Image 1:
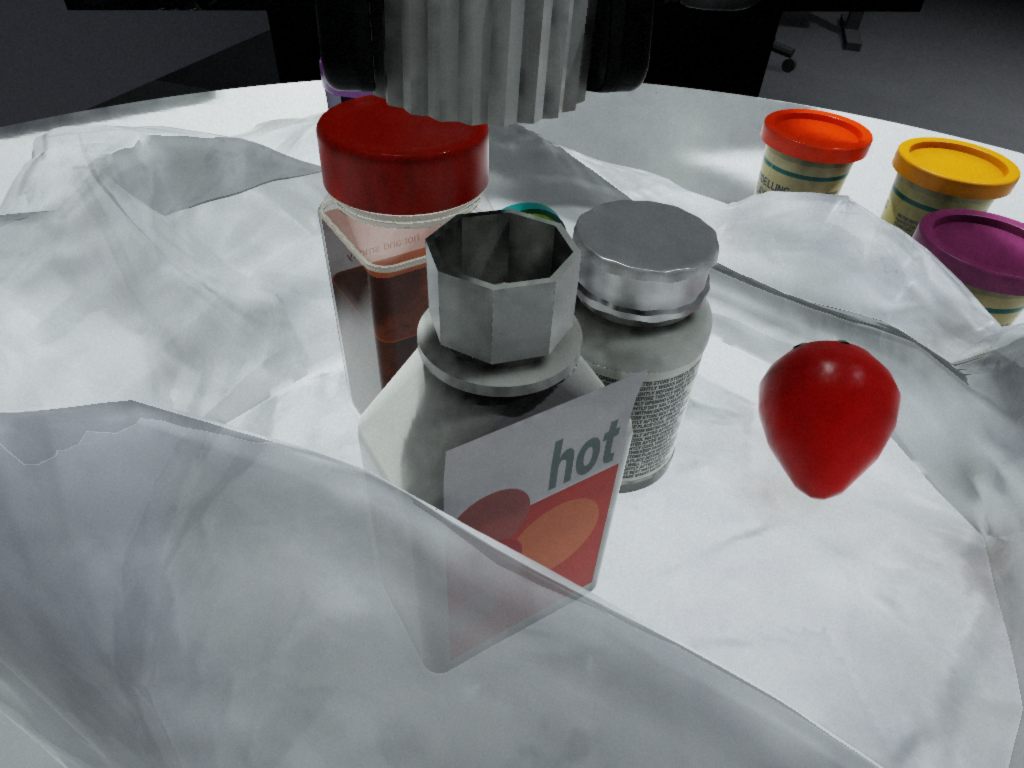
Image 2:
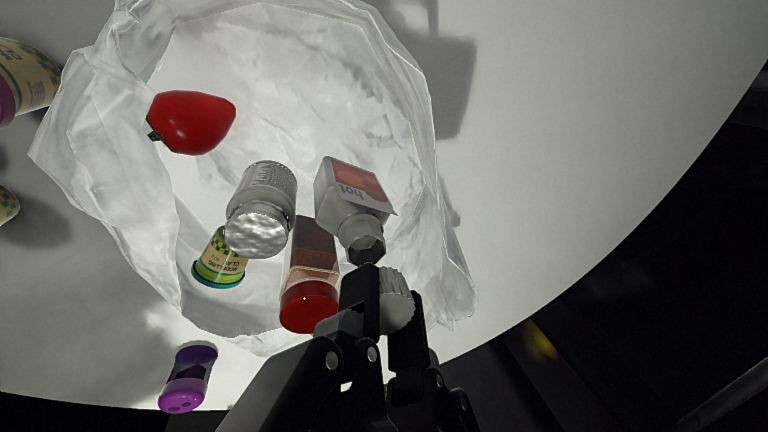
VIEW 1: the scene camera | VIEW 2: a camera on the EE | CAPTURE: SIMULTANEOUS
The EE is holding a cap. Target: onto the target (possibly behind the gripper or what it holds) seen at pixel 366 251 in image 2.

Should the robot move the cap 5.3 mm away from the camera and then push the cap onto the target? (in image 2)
No. That move goes the wrong way. Shift the cap 5.3 mm toward the camera. Then push it straight on.
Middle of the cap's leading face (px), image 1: [477, 82]
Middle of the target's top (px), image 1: [503, 246]
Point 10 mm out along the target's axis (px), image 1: [505, 193]
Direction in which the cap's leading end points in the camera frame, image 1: [-0.07, 0.73, 0.68]
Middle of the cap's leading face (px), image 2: [377, 288]
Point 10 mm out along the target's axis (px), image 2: [369, 261]
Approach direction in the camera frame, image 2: [-0.25, -0.53, 0.81]
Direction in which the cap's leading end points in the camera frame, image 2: [-0.24, -0.50, 0.83]
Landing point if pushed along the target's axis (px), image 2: [367, 257]
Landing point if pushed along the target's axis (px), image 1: [476, 239]

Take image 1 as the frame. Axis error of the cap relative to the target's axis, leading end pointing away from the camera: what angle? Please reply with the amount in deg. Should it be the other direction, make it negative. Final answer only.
0

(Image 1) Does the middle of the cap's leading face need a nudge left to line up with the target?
No

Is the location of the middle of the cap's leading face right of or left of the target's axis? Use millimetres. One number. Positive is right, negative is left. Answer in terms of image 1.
-4.8
